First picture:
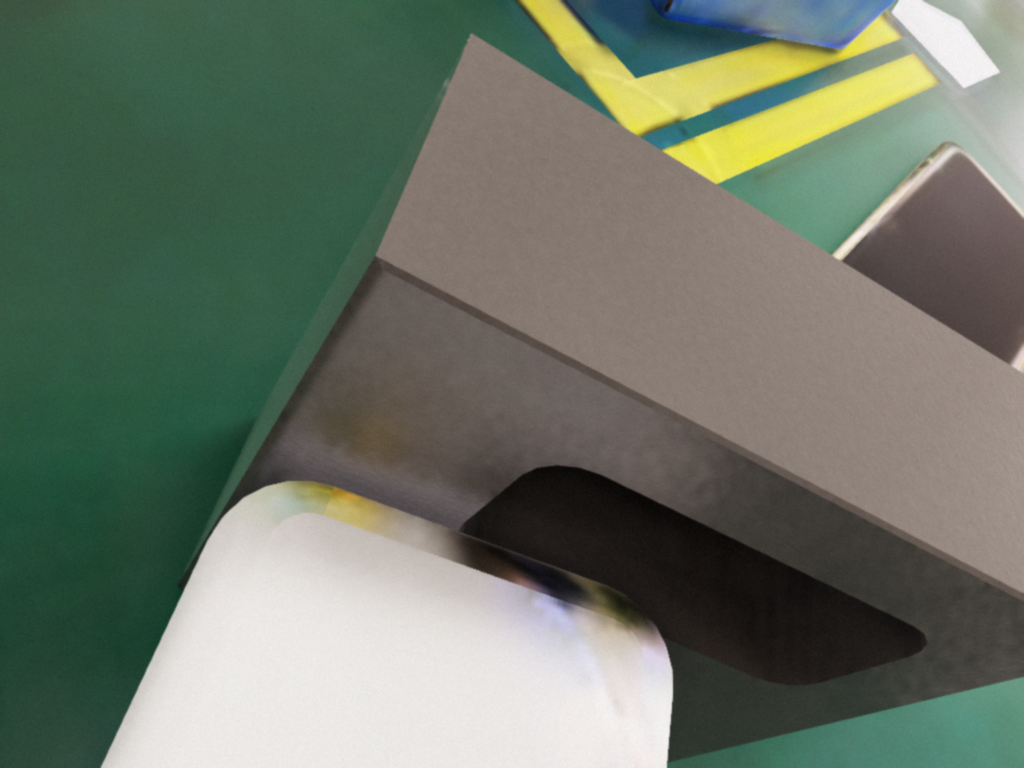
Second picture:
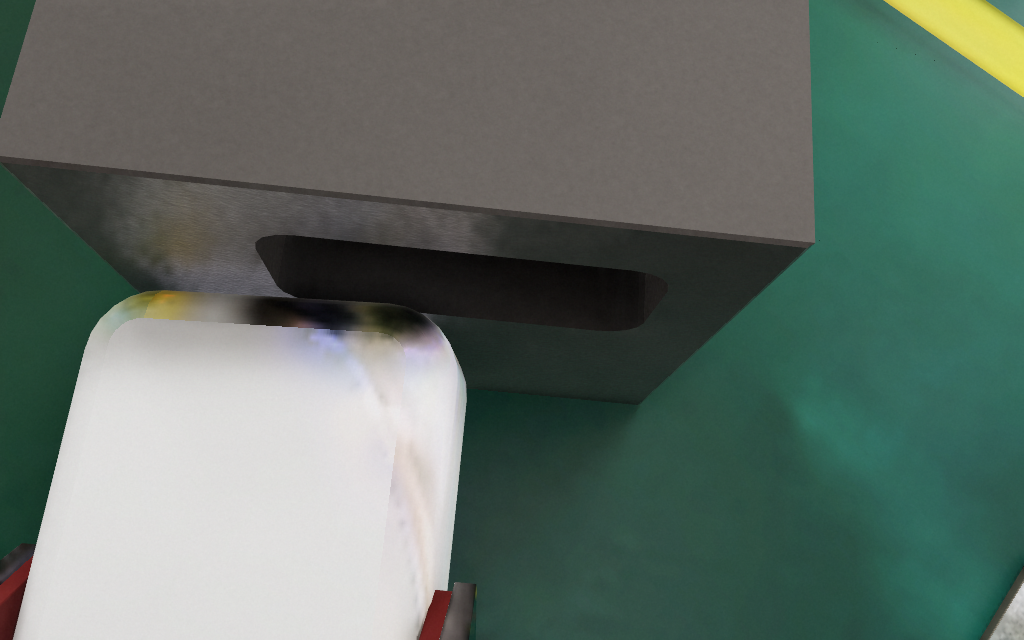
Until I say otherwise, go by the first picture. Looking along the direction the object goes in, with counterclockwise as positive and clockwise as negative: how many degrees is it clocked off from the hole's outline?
8°

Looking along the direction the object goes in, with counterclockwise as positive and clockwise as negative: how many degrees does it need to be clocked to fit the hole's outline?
-8°

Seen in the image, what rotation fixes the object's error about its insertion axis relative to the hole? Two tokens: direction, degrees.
clockwise 8

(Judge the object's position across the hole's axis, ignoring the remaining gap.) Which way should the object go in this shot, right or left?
It should go right.
